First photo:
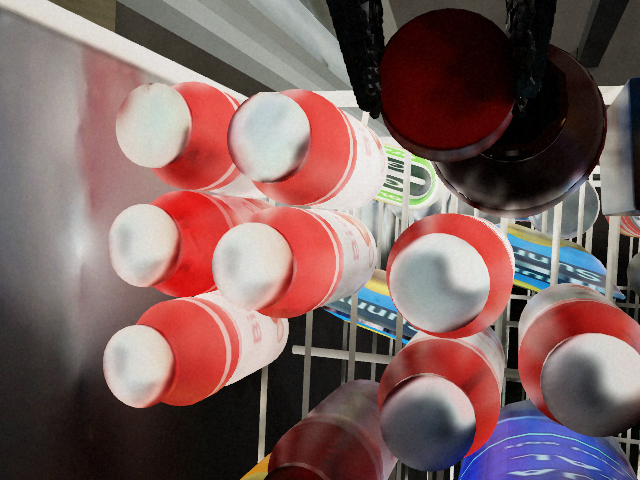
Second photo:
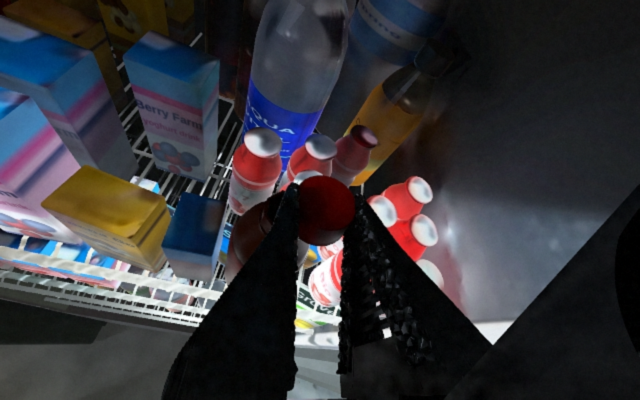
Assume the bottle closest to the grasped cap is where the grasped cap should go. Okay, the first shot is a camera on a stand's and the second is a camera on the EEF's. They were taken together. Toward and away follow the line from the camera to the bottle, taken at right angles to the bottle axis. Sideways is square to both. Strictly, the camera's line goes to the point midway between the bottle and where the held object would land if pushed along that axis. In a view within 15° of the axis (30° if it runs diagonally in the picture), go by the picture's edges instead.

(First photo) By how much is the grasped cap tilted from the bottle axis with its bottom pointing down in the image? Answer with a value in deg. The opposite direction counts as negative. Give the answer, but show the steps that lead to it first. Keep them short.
Bottom at (446, 94)
10 mm back along its center line: (446, 85)
If it were straight, that would be at (441, 84)
The difference has a component of 1.1 px down in the image
At about 4.75 px/mm, that's 1.1 / 4.75 = 0.2 mm
Its rear end leans asin(0.2 / 10) = 1° that way, so its bottom points up in the image
Final answer: -1
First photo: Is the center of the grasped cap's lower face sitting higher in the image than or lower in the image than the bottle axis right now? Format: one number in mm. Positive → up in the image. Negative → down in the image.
1.5
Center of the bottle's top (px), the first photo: (511, 100)
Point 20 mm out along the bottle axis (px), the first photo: (510, 80)
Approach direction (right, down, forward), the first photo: [0.30, -0.02, 0.95]
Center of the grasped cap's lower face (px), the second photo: (317, 216)
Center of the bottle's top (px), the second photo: (288, 211)
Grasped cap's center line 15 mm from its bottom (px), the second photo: (326, 201)
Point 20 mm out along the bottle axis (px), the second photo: (300, 191)
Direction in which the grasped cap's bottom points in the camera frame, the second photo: [-0.28, 0.51, 0.81]
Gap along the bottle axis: 4.5 mm
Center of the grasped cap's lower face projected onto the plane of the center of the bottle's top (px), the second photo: (314, 220)
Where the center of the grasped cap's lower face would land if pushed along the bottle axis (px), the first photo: (449, 97)
